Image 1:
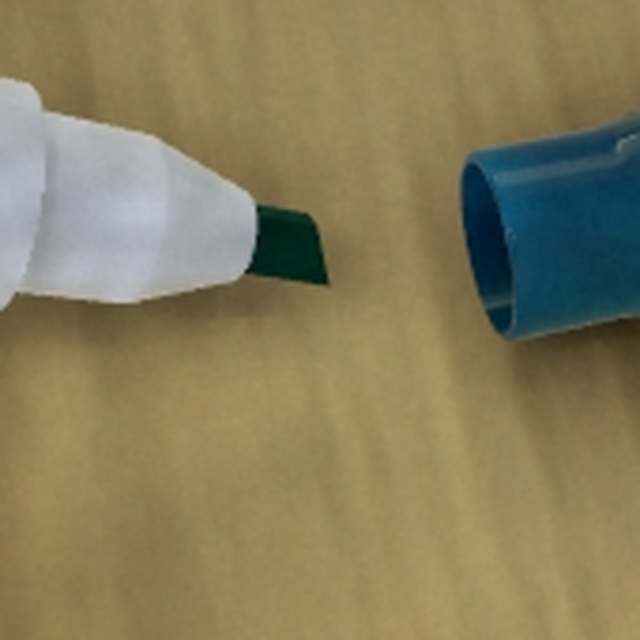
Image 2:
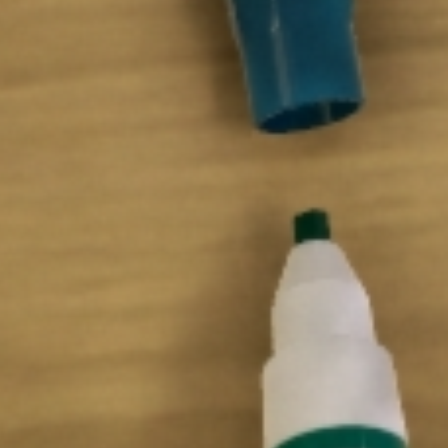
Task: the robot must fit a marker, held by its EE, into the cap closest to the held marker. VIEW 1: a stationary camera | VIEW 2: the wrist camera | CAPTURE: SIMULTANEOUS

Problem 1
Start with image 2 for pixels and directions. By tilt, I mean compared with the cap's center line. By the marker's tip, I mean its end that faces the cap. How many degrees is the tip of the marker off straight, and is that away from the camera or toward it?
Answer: 26°, away from the camera

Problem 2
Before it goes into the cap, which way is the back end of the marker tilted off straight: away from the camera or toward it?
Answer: The back end is tilted 26° toward the camera.

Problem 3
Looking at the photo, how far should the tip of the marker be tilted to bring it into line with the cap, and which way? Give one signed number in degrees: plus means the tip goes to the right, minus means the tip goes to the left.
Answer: -3°
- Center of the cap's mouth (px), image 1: (487, 247)
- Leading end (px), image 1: (330, 263)
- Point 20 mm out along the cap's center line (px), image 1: (225, 300)
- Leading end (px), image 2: (312, 208)
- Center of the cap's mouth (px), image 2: (309, 116)
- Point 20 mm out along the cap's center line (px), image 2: (335, 269)
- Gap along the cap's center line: 11.7 mm
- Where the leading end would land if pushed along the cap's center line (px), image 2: (297, 119)
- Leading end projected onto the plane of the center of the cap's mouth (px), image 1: (480, 233)

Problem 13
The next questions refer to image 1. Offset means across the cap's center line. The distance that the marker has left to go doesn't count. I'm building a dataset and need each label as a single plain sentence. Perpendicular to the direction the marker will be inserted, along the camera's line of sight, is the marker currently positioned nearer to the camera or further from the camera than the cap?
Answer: It is positioned further from the camera.

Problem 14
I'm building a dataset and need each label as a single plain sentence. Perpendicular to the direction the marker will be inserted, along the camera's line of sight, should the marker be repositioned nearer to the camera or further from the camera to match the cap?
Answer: It should be repositioned nearer to the camera.
